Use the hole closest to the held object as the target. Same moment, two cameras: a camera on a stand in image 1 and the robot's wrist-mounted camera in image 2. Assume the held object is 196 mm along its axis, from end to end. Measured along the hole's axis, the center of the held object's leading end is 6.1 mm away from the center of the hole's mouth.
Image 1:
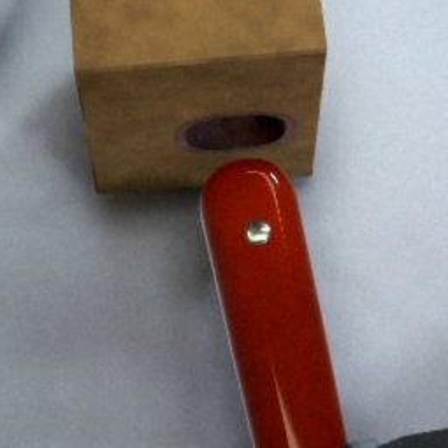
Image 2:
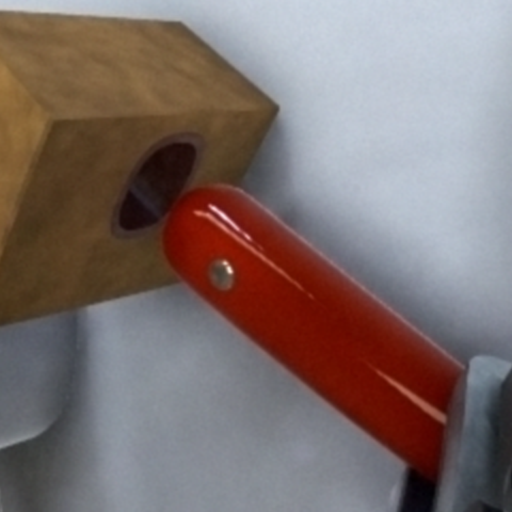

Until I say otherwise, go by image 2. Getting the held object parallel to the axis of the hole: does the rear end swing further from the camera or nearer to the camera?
further
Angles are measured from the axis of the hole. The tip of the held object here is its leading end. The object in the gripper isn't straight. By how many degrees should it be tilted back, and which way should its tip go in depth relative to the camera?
4°, tip toward the camera
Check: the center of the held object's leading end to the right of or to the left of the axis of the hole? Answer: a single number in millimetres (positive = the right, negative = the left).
0
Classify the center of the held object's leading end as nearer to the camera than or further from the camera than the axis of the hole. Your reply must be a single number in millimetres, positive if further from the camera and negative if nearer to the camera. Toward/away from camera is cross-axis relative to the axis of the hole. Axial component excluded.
0
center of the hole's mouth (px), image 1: [235, 132]
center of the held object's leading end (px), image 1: [239, 163]
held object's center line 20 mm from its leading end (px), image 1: [261, 263]
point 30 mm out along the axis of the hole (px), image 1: [251, 285]
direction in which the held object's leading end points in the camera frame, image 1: [-0.17, -0.88, 0.45]
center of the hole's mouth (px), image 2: [157, 187]
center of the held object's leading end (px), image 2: [180, 209]
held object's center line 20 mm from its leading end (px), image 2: [263, 279]
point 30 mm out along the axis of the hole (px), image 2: [275, 305]
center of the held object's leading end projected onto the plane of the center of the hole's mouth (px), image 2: [158, 186]
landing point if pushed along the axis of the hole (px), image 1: [235, 133]
